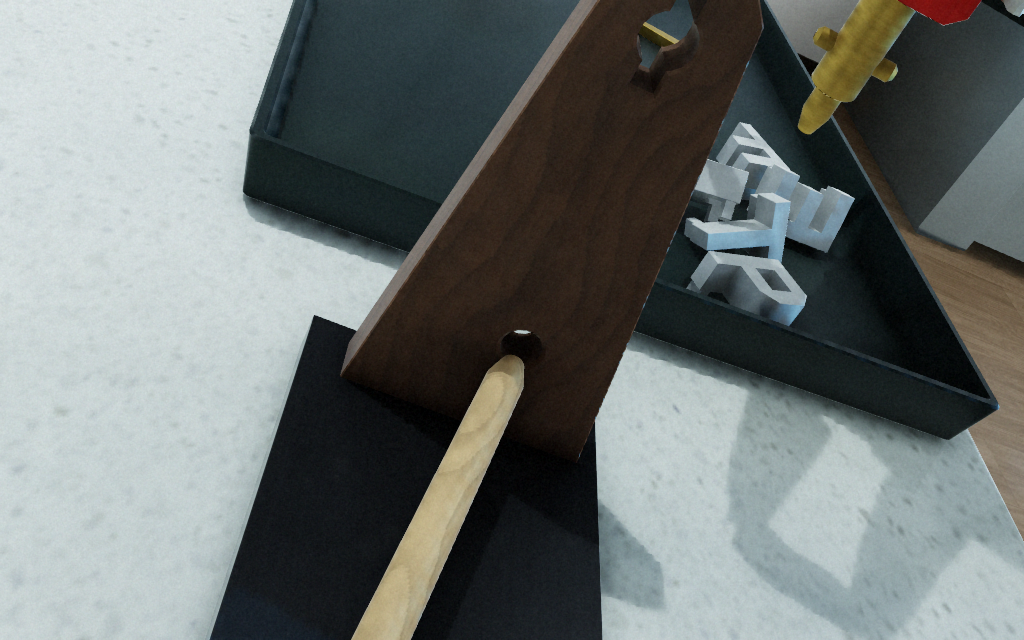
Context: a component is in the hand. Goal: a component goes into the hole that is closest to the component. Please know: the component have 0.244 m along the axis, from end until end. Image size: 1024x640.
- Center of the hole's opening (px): (521, 349)
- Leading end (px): (512, 364)
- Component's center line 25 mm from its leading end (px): (476, 439)
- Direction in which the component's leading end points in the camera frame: [0.27, -0.52, 0.81]
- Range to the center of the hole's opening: 21.8 cm
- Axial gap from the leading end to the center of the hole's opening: 2.0 mm
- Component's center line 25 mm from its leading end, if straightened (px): (506, 449)
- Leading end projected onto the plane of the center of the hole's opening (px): (512, 358)
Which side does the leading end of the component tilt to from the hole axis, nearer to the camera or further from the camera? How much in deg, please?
Further, 3°
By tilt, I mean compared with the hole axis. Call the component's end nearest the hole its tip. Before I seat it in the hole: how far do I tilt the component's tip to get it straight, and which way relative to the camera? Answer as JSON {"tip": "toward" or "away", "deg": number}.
{"tip": "toward", "deg": 3}
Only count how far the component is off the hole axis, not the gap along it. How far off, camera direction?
2.6 mm too far from the camera.
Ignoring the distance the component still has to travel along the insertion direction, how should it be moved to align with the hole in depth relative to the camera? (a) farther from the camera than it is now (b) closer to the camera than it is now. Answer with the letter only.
b
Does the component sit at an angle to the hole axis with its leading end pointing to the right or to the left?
Right
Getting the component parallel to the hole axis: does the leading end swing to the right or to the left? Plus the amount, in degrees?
Left, 13°
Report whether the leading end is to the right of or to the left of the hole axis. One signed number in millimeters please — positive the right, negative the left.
-1.6
